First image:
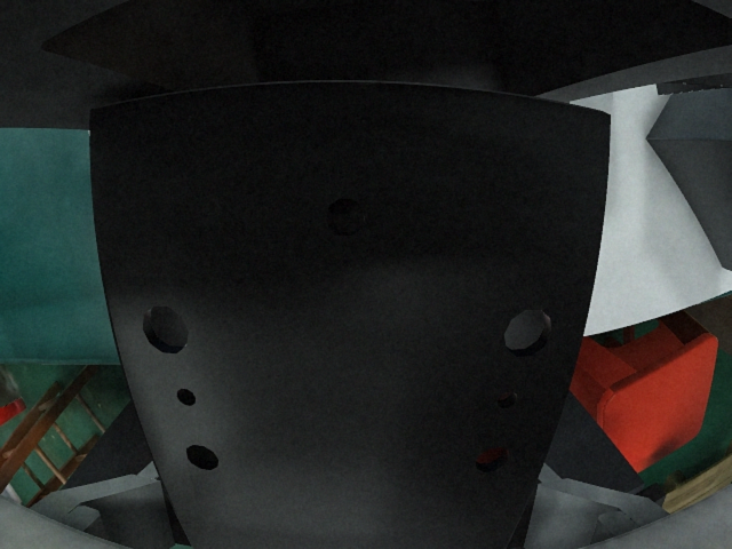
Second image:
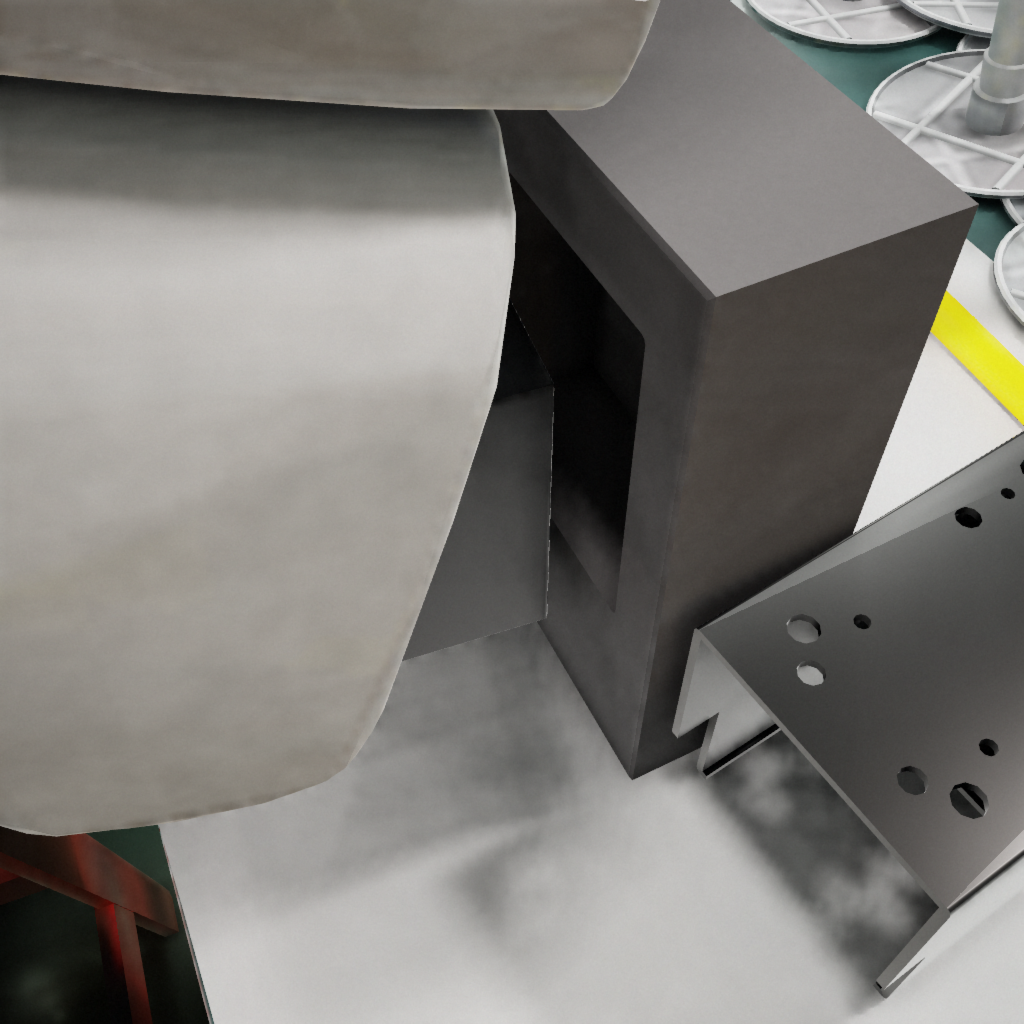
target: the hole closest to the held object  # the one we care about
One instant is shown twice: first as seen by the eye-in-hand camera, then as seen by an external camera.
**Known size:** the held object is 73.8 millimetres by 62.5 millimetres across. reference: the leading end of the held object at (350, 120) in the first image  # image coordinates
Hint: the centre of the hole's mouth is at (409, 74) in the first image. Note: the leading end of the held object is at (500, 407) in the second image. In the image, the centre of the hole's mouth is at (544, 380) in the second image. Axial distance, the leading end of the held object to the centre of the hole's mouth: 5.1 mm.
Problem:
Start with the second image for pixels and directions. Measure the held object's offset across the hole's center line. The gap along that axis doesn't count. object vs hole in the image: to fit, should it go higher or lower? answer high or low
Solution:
high
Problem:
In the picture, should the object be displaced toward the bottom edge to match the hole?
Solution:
No
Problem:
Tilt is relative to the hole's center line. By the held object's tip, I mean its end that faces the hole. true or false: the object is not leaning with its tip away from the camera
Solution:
true
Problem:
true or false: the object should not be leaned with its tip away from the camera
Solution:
false
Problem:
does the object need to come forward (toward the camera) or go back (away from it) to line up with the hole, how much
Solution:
forward, 17.5 mm
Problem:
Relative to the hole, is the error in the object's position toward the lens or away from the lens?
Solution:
Away from the lens
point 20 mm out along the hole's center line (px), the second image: (451, 414)
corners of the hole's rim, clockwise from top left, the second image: (465, 118), (645, 339), (614, 615), (479, 407)
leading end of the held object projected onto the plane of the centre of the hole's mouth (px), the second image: (522, 399)
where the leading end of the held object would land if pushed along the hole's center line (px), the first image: (348, 95)
